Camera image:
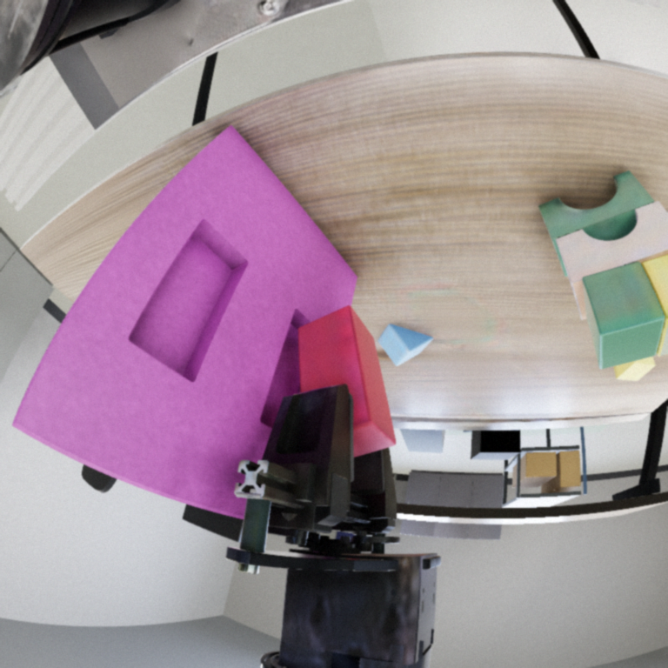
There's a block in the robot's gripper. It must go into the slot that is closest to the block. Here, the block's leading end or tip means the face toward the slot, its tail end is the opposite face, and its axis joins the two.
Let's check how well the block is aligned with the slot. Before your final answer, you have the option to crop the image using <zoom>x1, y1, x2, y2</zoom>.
<zoom>160, 270, 440, 550</zoom>
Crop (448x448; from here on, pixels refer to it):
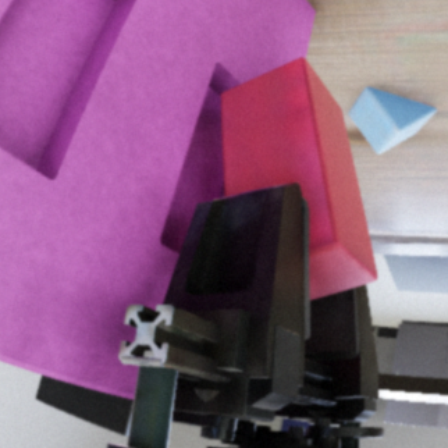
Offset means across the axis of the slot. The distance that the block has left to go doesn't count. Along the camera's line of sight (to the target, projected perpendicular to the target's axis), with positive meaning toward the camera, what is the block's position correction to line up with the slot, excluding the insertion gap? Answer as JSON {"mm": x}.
{"mm": -1.7}
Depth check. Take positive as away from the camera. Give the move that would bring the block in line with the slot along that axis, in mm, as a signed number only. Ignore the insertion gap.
+1.7
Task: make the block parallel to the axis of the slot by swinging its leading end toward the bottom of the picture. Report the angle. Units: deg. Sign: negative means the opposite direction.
-14
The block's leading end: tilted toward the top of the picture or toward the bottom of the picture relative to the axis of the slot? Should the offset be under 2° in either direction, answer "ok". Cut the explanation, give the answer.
Down
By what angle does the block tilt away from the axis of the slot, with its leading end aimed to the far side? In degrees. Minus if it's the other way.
-14
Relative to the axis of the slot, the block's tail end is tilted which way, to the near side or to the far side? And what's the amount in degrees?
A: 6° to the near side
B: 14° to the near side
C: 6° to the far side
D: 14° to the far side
D
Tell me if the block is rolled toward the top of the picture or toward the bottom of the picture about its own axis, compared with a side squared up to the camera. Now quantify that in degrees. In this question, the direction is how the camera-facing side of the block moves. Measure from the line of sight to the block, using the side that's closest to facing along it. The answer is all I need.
34° up
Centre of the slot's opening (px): (221, 167)
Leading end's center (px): (249, 197)
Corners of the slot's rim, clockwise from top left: (216, 60), (268, 110), (227, 278), (158, 242)
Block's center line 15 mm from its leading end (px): (295, 180)
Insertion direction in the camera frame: [-0.82, 0.16, 0.55]
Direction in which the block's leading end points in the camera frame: [-0.88, 0.38, 0.30]
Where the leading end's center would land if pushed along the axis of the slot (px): (220, 199)
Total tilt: 19°
